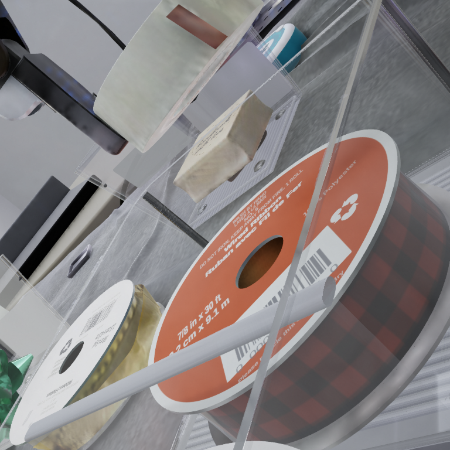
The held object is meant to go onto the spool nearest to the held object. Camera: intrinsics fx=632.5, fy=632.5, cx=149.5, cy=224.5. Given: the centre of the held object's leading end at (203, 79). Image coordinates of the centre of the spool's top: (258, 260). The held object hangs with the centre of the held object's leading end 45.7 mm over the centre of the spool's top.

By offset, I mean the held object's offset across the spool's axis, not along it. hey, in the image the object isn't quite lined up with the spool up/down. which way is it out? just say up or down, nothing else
up
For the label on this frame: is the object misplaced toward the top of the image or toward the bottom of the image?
Top
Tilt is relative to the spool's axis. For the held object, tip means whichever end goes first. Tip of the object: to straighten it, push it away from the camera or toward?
Away
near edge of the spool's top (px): (309, 328)
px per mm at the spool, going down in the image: 3.4
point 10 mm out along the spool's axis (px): (232, 239)
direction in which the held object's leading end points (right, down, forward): [0.77, 0.64, 0.02]
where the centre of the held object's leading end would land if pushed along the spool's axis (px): (318, 182)
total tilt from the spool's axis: 10°
